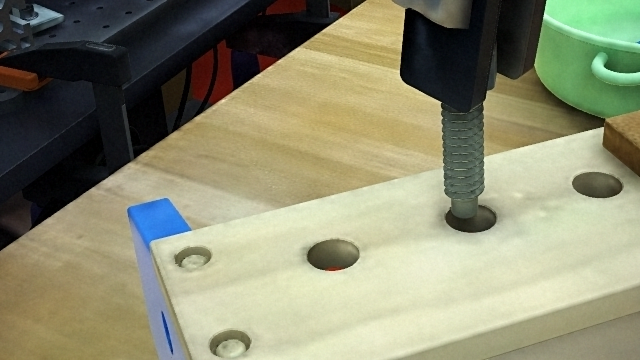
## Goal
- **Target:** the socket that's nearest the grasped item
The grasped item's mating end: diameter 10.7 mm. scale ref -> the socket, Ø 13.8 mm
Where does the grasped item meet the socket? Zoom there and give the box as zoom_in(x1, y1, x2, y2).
zoom_in(390, 90, 580, 280)
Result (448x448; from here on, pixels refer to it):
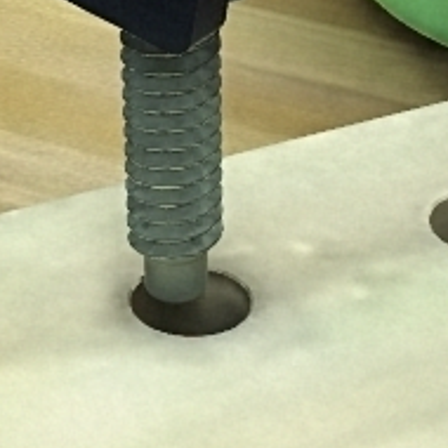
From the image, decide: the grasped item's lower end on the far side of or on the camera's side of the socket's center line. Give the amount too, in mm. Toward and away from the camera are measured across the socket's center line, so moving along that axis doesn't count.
Far side, 1 mm
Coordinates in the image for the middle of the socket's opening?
(190, 299)
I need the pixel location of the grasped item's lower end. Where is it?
(176, 287)
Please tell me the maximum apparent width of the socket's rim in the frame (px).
121 px
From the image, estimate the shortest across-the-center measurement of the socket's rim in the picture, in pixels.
69 px
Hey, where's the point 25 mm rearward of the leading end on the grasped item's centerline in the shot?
(171, 103)
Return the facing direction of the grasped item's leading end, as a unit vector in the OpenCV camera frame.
[0.10, 0.84, 0.54]
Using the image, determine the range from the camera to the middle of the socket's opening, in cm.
27.6 cm
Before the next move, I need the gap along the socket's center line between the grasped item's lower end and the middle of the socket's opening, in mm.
1 mm
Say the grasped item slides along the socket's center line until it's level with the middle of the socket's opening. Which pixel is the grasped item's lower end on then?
(176, 294)
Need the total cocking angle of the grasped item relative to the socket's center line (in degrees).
2°
